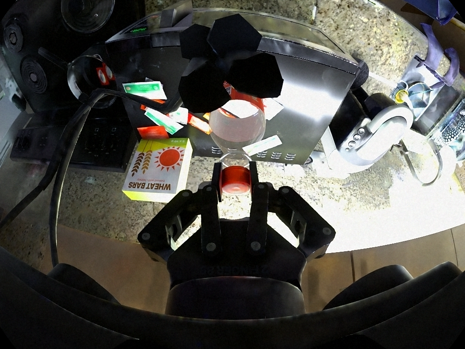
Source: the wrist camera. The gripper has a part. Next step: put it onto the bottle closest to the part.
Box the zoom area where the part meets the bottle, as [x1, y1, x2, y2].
[190, 110, 290, 210]
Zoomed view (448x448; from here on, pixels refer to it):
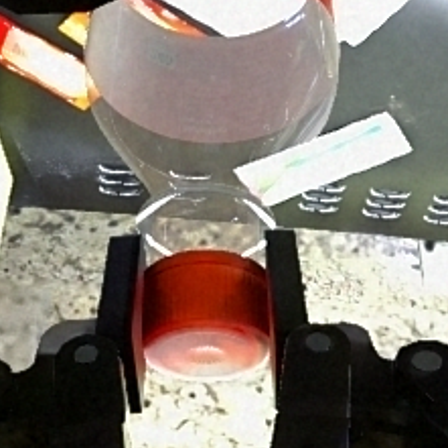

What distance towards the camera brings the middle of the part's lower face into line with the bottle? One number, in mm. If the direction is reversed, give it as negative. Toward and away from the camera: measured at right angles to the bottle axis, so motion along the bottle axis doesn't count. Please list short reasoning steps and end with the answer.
Leading end at [205, 286], bottle at [206, 232]
Gap along the axis ≈ 17.1 mm
Pushed straight on, it lands at [207, 224]
Its miss has a component of 7.7 px nearer to the camera
Scale that way ≈ 2.53 px/mm
Offset = 7.7 / 2.53 = 3.0 mm
Answer: -3.0
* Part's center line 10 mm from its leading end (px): [205, 326]
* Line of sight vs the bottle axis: 54°
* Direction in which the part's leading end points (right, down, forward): [0.01, -0.85, 0.52]
